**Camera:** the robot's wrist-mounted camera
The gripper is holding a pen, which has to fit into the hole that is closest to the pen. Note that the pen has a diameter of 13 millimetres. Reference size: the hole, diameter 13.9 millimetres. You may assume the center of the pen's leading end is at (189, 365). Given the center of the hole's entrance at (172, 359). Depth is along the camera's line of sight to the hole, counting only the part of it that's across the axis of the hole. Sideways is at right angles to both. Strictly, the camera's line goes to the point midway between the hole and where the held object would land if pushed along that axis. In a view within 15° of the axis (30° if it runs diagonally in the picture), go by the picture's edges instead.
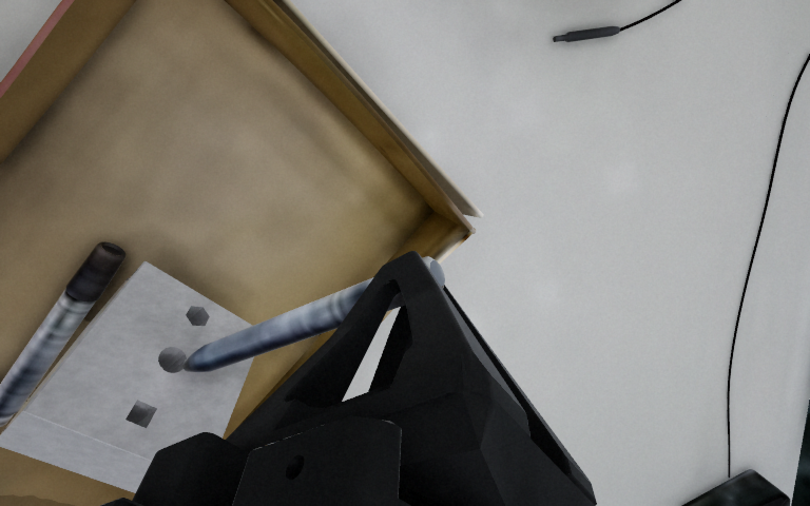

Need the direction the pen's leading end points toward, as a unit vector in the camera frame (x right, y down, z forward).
[-0.81, 0.34, 0.48]
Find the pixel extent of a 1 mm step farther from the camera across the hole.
1.9
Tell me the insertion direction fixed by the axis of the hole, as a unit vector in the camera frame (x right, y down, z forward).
[-0.73, 0.51, 0.47]
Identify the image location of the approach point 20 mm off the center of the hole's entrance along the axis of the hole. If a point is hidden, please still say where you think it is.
(191, 344)
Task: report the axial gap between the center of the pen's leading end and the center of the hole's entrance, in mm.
9.0 mm
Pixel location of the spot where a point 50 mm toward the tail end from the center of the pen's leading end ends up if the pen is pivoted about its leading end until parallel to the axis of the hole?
(243, 323)
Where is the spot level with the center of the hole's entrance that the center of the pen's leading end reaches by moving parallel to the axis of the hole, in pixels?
(180, 371)
